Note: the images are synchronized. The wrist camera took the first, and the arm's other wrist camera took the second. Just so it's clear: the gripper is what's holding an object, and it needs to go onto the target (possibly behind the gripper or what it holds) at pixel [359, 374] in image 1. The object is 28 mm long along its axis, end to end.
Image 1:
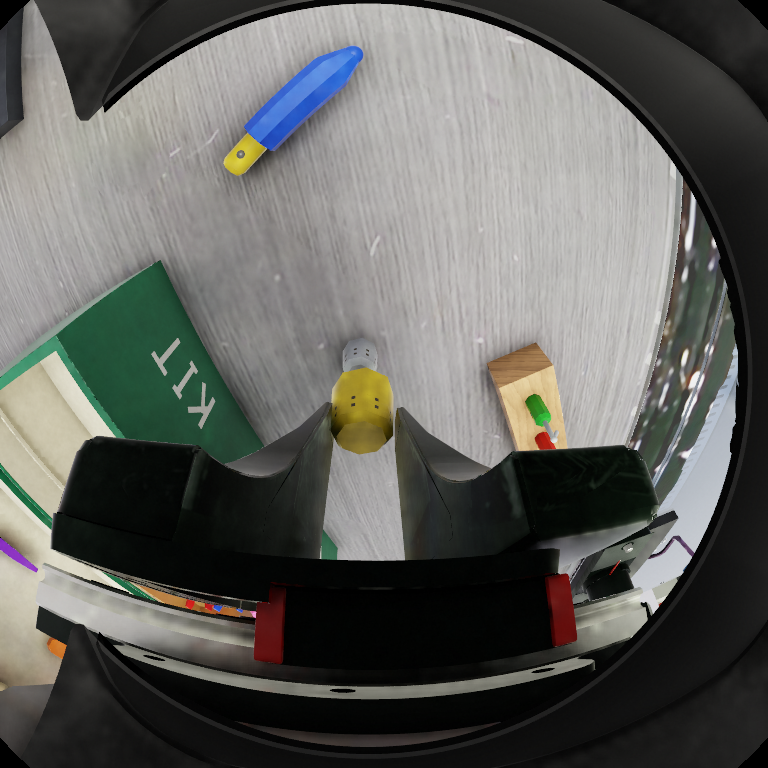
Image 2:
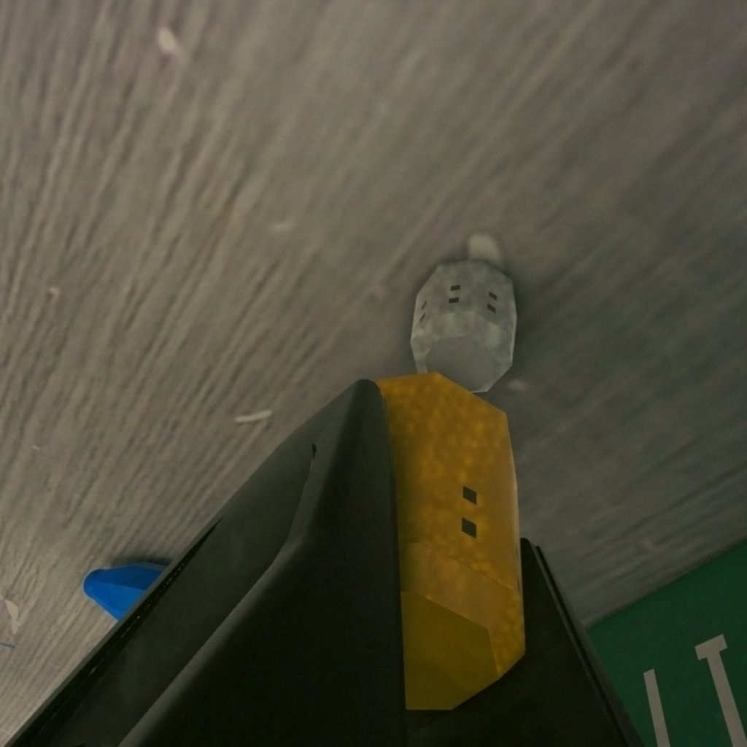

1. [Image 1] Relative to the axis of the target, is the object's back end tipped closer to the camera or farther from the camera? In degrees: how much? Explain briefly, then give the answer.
Leading end at (362, 391)
20 mm back along its center line: (362, 423)
If it were straight, that would be at (362, 421)
The difference has a component of 2.8 px farther from the camera
At about 1.89 px/mm, that's 2.8 / 1.89 = 1.5 mm
Its back end leans asin(1.5 / 20) = 4° that way, so its leading end points closer to the camera
So: farther, 4 degrees

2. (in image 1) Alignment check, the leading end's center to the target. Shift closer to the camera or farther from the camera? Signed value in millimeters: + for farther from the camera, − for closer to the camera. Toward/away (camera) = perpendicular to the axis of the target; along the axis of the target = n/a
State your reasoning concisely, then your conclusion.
Image 1: leading end at (362, 391), target at (359, 374)
Image 2: leading end at (414, 454), target at (459, 365)
Let g be the gap along the axis, d the offset away from image 1's camera, and s the offset to the right in image 1
s ≈ 1.9 mm
In image 1 it looks 7.5 mm out along the axis: 0.55 g + 0.83 d - 0.01 s = 7.5
In image 2 it looks 12.4 mm out along the axis: 0.56 g - 0.56 d - 0.61 s = 12.4
Solving: g = 20.0 mm, d = -4.2 mm
So: 4.2

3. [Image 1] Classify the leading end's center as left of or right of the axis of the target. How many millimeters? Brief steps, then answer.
Leading end at (362, 391), target at (359, 374)
Gap along the axis ≈ 20.0 mm
Pushed straight on, it lands at (363, 367)
Its miss has a component of 3.8 px right
Scale that way ≈ 2.04 px/mm
Offset = 3.8 / 2.04 = 1.9 mm
So: right, 1.9 mm
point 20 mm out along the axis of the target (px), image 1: (358, 398)
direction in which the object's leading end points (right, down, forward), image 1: [-0.03, -0.63, 0.77]
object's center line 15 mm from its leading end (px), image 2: (405, 543)
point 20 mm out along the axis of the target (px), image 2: (448, 450)
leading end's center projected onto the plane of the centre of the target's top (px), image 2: (431, 369)
